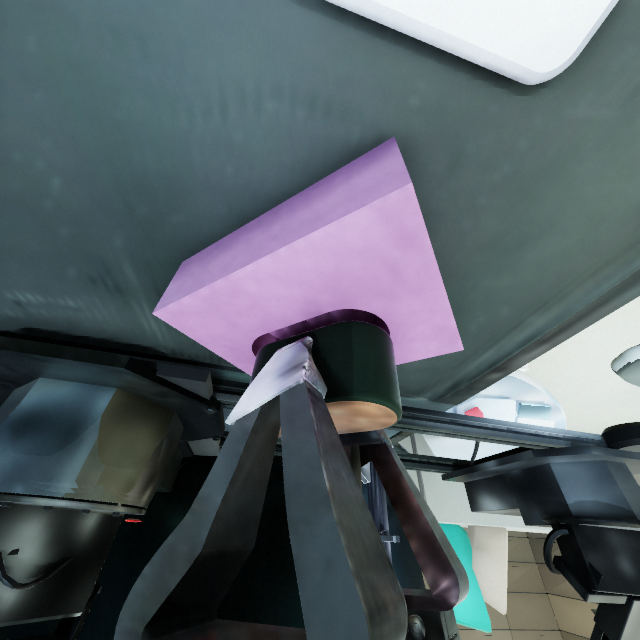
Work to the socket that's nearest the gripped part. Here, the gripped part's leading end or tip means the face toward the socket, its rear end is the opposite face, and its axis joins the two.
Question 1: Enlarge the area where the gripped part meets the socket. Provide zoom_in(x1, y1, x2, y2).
zoom_in(230, 220, 460, 450)
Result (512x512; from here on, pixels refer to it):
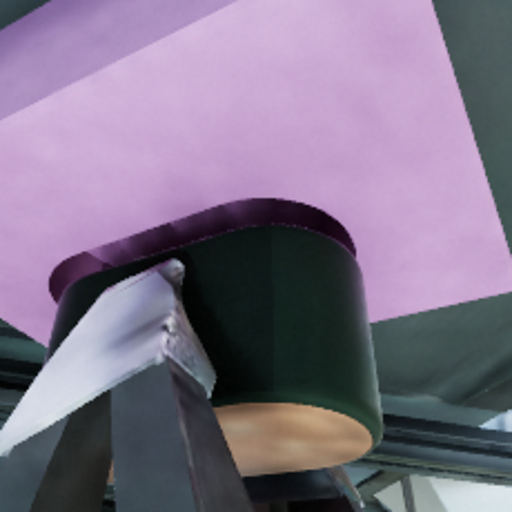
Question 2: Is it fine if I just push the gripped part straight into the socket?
Not yet. Move the gripped part 0.21 cm to the left and 0.21 cm nearer to the camera. Then push it straight in.
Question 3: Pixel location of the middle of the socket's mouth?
(193, 279)
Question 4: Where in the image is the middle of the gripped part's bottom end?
(202, 294)
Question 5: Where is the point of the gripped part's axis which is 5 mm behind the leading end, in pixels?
(201, 314)
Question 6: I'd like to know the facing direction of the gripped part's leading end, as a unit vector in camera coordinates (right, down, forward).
[0.06, -0.78, 0.63]
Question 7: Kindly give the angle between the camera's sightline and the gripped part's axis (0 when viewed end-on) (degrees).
58
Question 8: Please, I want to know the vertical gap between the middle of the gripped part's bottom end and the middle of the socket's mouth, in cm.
0.22
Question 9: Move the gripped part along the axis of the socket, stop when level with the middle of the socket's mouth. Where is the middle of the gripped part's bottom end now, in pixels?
(203, 285)
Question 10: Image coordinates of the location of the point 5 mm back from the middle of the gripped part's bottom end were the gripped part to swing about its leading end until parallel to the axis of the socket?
(201, 314)
